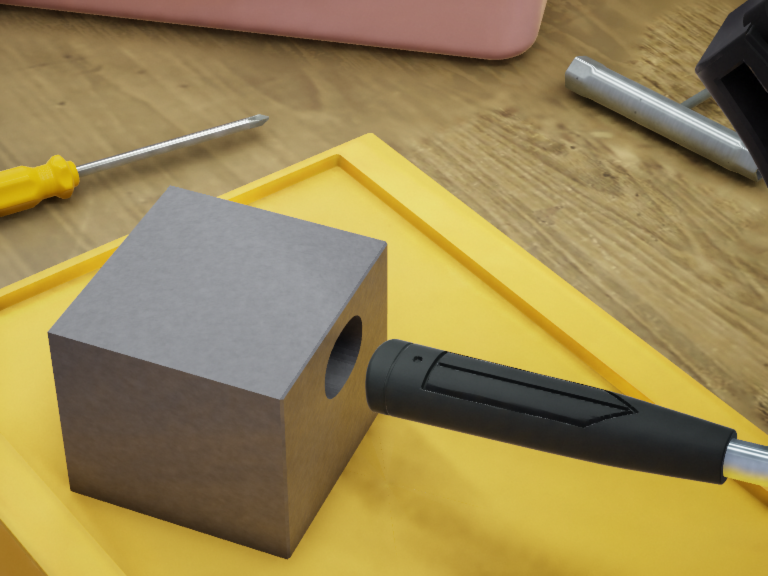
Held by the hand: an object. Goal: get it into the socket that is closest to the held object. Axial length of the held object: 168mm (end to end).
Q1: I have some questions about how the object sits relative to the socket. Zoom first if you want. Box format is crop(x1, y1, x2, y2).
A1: crop(200, 156, 620, 576)
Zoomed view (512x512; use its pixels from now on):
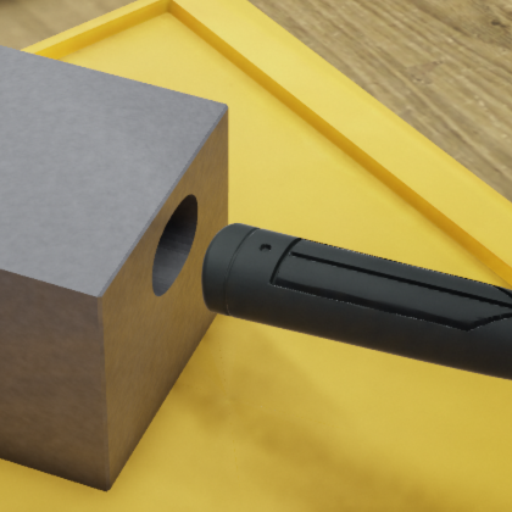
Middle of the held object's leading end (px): (215, 264)
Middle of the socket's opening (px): (175, 245)
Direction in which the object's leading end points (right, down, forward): [-0.89, -0.20, 0.40]
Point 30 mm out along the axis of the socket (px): (325, 287)
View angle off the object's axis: 67 degrees
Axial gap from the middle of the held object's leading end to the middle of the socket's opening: 0.9 cm
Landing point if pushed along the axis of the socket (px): (172, 252)
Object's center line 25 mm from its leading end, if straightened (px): (341, 300)
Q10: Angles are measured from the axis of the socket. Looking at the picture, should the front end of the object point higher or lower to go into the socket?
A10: higher
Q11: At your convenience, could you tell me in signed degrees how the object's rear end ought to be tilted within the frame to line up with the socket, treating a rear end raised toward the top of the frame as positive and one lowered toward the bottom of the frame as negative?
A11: -2°
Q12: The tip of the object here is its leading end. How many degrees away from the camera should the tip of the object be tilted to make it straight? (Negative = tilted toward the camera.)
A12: -6°
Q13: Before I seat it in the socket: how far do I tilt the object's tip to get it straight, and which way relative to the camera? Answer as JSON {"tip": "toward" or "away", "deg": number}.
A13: {"tip": "toward", "deg": 6}
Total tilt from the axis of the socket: 7 degrees
